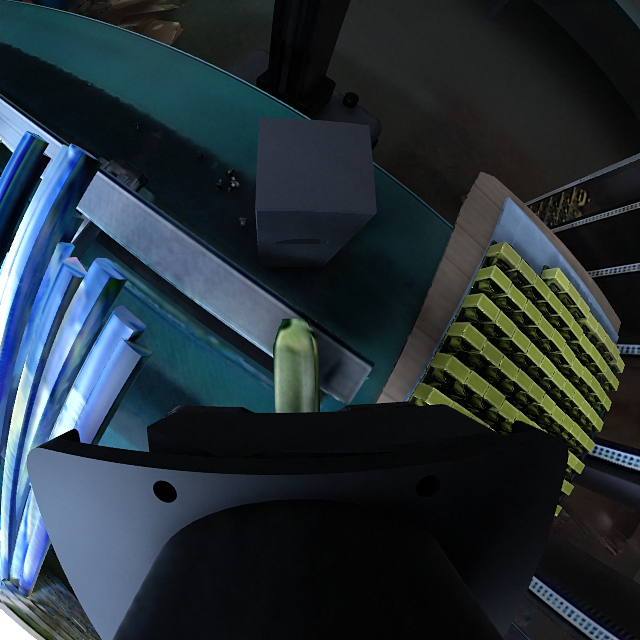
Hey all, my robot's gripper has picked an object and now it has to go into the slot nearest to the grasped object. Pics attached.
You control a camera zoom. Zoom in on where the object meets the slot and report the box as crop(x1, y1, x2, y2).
crop(170, 180, 420, 430)
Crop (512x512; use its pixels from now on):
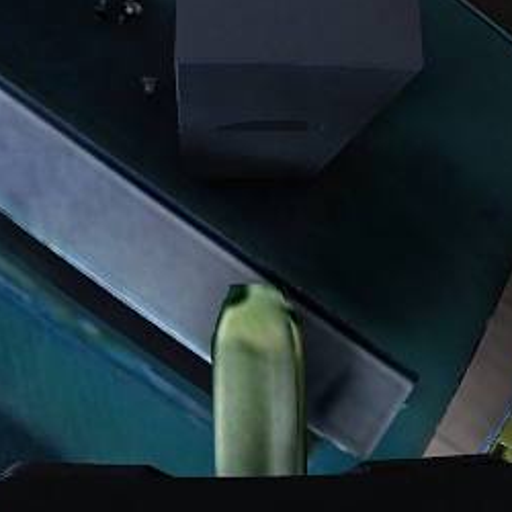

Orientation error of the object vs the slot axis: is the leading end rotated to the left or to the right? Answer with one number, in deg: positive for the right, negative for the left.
0.9

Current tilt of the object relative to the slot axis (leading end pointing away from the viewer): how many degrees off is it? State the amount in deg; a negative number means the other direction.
-5.9

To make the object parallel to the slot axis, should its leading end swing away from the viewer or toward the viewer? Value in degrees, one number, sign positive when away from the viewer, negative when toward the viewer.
5.9

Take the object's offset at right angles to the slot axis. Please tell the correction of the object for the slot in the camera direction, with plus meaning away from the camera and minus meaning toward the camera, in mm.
+5.2 mm

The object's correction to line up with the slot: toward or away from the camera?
Away

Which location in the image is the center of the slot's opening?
[272, 125]

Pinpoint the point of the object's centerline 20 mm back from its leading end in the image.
[258, 378]

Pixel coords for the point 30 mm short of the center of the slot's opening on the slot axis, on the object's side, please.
[275, 262]

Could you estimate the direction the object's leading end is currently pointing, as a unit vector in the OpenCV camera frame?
[0.00, -1.00, -0.08]

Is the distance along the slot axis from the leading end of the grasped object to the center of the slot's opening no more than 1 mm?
No

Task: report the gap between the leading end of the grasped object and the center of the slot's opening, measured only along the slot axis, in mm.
34.3

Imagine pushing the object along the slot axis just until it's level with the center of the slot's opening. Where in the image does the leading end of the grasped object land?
[254, 120]

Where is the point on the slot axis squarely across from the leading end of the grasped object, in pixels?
[275, 283]

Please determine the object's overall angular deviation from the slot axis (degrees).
6.0
